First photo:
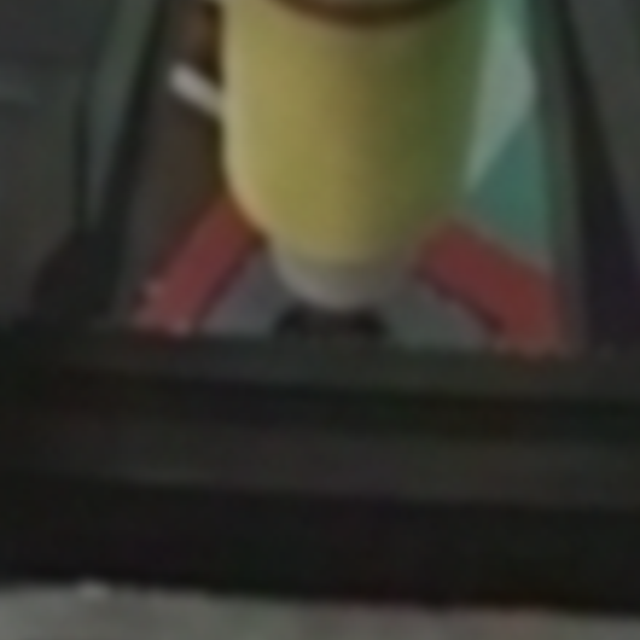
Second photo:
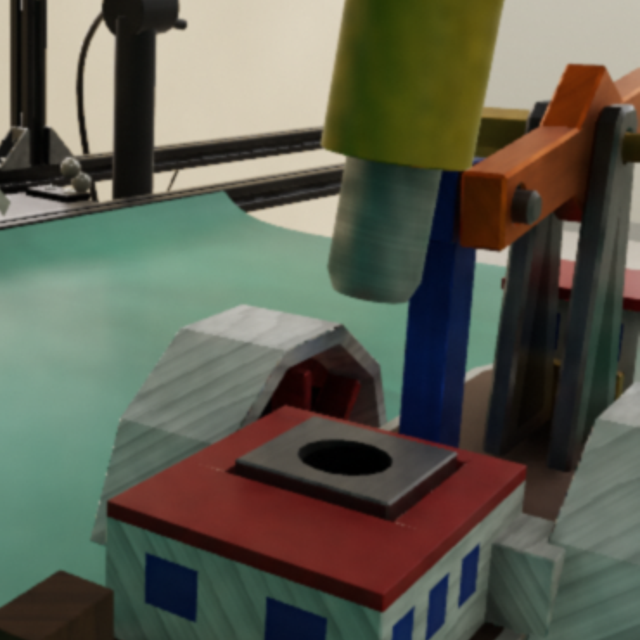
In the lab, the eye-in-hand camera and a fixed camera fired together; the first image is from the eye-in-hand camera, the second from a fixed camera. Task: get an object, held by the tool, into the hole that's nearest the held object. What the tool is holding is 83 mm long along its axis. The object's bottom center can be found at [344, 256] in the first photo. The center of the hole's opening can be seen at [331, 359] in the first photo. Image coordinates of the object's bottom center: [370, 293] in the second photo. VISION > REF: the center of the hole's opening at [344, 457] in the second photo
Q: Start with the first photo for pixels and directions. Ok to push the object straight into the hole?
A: Not yet. Swing the object's rear end 6° nearer to the camera, pivoting on its bottom. Move the object 2.2 mm nearer to the camera. Then slide it straight in.
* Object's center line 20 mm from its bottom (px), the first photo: [349, 161]
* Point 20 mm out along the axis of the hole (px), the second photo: [352, 335]
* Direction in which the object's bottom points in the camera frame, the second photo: [-0.12, 0.97, 0.22]
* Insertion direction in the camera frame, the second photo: [-0.01, 0.97, 0.23]
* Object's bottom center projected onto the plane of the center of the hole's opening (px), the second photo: [358, 458]
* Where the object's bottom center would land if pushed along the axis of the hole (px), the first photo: [335, 340]

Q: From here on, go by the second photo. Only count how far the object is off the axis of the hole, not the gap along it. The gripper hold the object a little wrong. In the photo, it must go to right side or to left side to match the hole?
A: Left side

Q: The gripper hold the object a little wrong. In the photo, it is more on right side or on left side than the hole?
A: Right side
